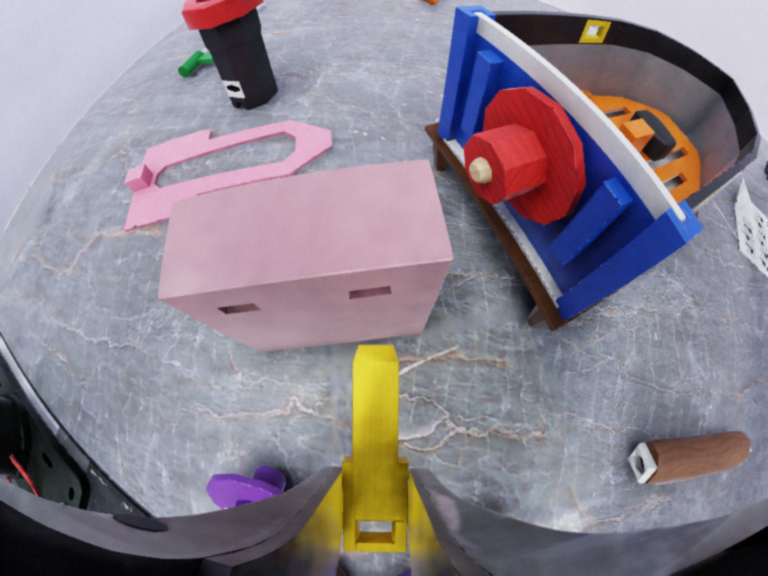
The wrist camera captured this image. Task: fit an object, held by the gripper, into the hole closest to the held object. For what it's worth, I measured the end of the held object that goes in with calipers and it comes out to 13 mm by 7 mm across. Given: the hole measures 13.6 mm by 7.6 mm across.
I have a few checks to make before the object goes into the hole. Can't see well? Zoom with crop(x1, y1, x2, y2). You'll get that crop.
crop(180, 220, 520, 560)
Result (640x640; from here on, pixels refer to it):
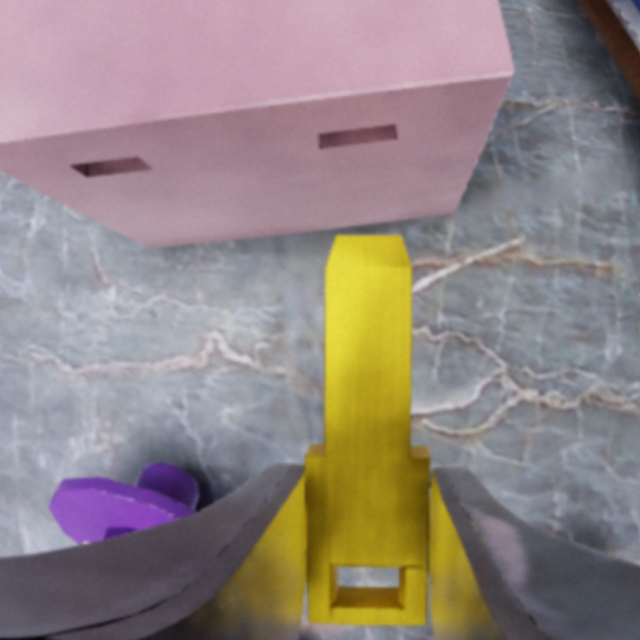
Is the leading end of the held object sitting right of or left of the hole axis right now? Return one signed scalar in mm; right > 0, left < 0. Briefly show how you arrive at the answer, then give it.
Leading end at (369, 235), hole at (357, 136)
Gap along the axis ≈ 17.7 mm
Pushed straight in, it lands at (356, 128)
Its miss has a component of 0.1 px left
Scale that way ≈ 6.05 px/mm
Offset = 0.1 / 6.05 = 0.0 mm
Answer: 0.0
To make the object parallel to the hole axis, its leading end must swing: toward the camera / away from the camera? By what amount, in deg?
8° away
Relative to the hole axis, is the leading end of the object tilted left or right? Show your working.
Leading end at (369, 235)
50 mm back along its center line: (367, 540)
If it were straight, that would be at (411, 552)
The difference has a component of 43.0 px left
At about 6.5 px/mm, that's 43.0 / 6.5 = 6.6 mm
Its rear end leans asin(6.6 / 50) = 8° that way, so its leading end points right
Answer: right
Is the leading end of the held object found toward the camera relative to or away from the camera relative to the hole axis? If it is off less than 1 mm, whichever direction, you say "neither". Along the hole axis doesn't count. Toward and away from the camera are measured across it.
toward
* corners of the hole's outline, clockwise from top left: (314, 134), (397, 123), (397, 139), (319, 148)
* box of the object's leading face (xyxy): [332, 234, 404, 236]
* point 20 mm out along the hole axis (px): (371, 254)
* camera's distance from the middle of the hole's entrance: 10.7 cm
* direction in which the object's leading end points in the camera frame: [0.01, -0.98, 0.22]
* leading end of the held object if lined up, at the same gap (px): (369, 239)
